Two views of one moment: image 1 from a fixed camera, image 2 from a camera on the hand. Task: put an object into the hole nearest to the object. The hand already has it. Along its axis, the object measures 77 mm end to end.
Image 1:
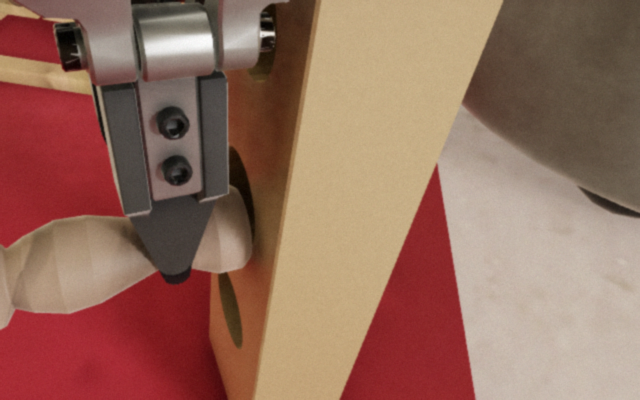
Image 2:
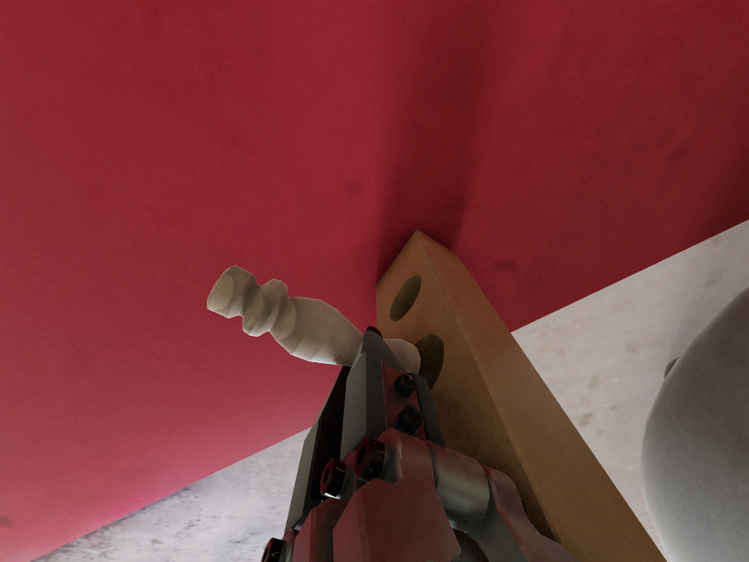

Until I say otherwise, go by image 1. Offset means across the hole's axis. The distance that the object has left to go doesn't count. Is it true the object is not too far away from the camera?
Yes
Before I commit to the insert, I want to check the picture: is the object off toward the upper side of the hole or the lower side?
It's off toward the lower side in the picture.
